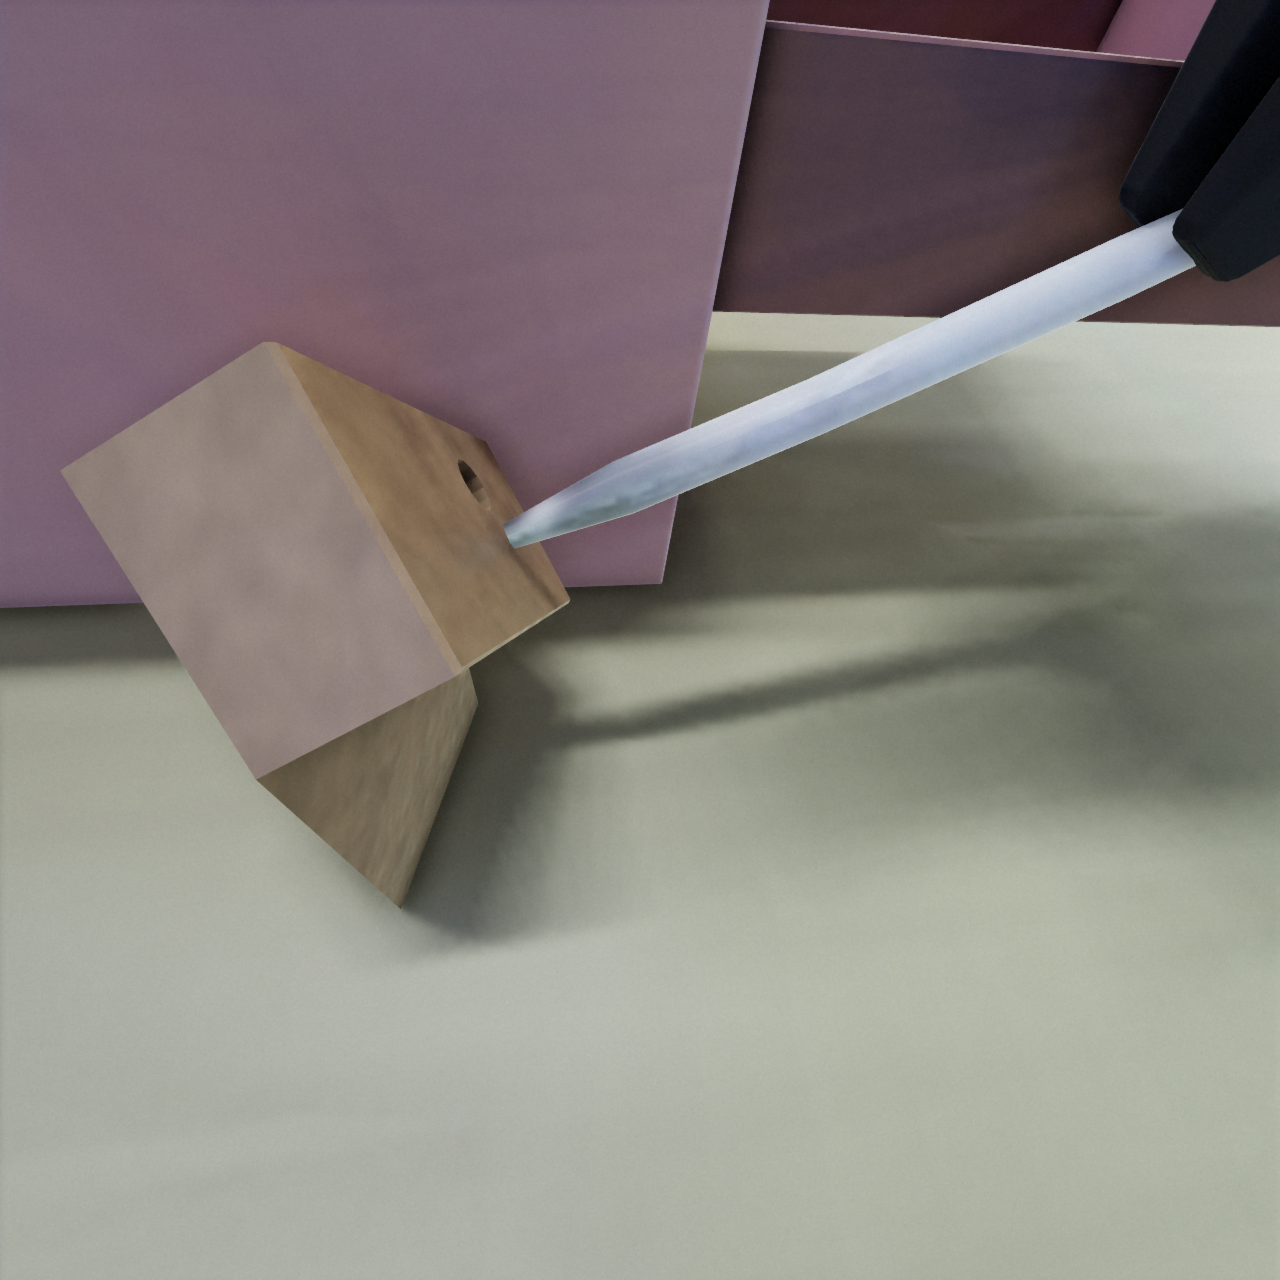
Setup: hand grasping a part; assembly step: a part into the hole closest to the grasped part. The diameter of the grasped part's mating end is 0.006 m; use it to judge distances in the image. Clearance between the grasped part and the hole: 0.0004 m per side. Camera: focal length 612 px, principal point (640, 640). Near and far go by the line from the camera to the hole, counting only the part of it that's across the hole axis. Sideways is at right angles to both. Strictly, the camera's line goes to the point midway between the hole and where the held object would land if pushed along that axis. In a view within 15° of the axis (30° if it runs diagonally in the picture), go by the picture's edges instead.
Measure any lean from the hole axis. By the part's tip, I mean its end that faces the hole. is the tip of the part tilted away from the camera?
no
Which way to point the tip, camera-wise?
Away from the camera.
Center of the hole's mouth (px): (474, 485)
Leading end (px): (509, 536)
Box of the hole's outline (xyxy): [458, 459, 490, 510]
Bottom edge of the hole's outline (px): (489, 510)
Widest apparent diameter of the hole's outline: 60 px
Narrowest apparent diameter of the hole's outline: 13 px
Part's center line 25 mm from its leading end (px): (698, 452)
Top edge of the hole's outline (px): (459, 459)
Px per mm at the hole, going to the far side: 2.0
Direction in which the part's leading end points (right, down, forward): [-0.92, 0.40, 0.02]
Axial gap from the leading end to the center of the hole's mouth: 1.1 mm
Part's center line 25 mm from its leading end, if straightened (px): (694, 435)
